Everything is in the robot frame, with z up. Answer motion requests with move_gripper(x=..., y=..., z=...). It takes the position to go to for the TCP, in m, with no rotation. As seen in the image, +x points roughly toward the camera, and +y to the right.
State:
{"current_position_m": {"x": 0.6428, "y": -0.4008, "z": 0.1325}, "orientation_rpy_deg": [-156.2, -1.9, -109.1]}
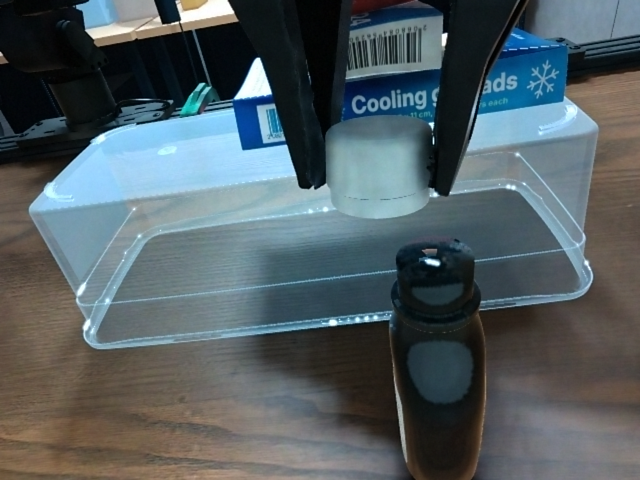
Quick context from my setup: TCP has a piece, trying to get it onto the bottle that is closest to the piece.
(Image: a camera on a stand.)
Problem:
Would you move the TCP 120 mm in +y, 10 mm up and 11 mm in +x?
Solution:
move_gripper(x=0.6538, y=-0.2808, z=0.1425)
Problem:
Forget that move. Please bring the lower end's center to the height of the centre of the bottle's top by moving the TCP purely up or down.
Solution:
move_gripper(x=0.6428, y=-0.4008, z=0.1105)
